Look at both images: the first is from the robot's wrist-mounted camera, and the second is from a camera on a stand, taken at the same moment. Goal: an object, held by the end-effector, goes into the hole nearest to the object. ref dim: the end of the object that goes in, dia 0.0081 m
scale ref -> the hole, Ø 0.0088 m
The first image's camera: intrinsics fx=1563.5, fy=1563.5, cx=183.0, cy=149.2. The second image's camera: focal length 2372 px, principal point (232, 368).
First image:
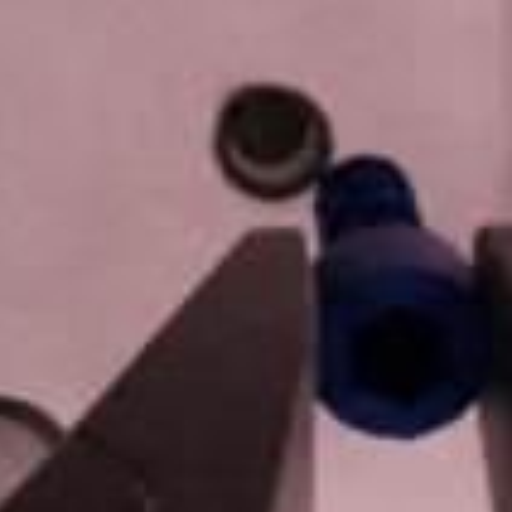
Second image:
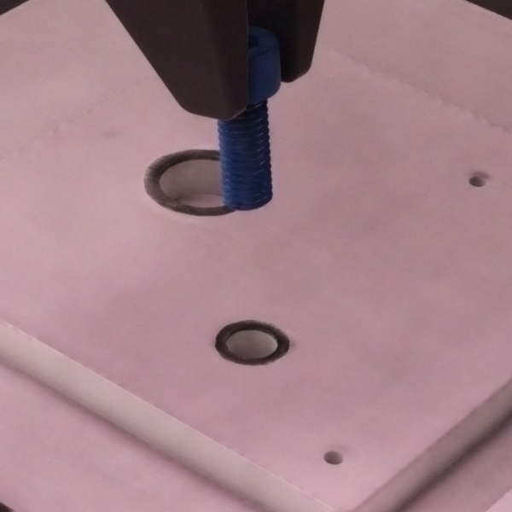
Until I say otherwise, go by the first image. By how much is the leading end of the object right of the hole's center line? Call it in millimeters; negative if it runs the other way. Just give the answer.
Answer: 6
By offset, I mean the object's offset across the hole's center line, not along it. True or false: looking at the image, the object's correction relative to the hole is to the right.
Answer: False
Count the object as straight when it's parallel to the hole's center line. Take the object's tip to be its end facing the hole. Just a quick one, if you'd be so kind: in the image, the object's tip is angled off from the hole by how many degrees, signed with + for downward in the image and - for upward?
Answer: -8°
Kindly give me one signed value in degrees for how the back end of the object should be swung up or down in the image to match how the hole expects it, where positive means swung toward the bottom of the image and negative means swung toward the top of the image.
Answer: -8°
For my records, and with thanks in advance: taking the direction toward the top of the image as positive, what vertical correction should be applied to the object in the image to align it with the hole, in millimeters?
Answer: -2 mm
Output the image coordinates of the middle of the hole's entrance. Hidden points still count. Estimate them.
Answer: (271, 142)
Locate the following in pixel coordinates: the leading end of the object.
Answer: (363, 198)
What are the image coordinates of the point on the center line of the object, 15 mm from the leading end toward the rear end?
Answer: (380, 274)
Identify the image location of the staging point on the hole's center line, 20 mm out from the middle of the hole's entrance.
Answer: (280, 187)
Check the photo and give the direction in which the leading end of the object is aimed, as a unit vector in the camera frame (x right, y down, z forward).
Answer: [0.02, -0.34, 0.94]
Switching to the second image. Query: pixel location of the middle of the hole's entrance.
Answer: (252, 342)
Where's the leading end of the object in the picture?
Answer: (247, 199)
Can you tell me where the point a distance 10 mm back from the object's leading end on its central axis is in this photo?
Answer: (244, 144)
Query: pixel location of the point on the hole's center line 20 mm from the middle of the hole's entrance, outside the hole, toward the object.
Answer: (257, 248)
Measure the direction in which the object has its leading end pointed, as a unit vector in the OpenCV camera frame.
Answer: [0.06, 0.84, 0.55]
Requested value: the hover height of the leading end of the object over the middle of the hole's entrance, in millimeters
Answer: 34 mm
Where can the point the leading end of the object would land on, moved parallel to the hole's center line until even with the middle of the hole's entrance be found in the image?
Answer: (239, 364)
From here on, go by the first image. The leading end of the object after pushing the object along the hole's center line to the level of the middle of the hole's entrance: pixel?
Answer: (330, 120)
